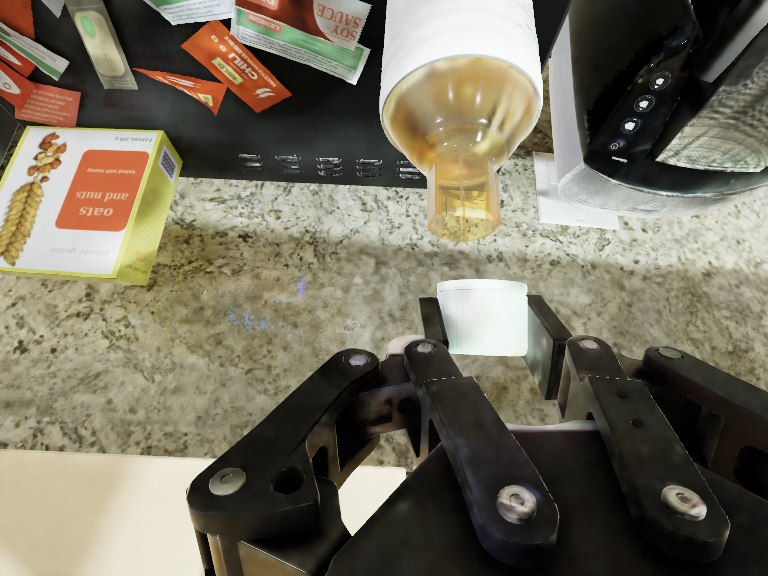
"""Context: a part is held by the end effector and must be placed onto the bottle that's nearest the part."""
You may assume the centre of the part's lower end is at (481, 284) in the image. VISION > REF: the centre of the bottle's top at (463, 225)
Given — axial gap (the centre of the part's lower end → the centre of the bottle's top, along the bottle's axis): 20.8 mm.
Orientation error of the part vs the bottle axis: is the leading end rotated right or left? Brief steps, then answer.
Leading end at (481, 284)
20 mm back along its center line: (480, 340)
If it were straight, that would be at (483, 338)
The difference has a component of 3.4 px left
At about 2.93 px/mm, that's 3.4 / 2.93 = 1.2 mm
Its tail end leans asin(1.2 / 20) = 3° that way, so its leading end points right
Answer: Right

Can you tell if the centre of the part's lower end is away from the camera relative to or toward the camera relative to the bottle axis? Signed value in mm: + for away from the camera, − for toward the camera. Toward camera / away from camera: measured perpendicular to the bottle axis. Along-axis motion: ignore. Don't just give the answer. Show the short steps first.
Leading end at (481, 284), bottle at (463, 225)
Gap along the axis ≈ 20.8 mm
Pushed straight on, it lands at (478, 234)
Its miss has a component of 10.3 px away from the camera
Scale that way ≈ 1.36 px/mm
Offset = 10.3 / 1.36 = 7.6 mm
Answer: 7.6

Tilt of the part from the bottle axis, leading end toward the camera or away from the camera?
Toward
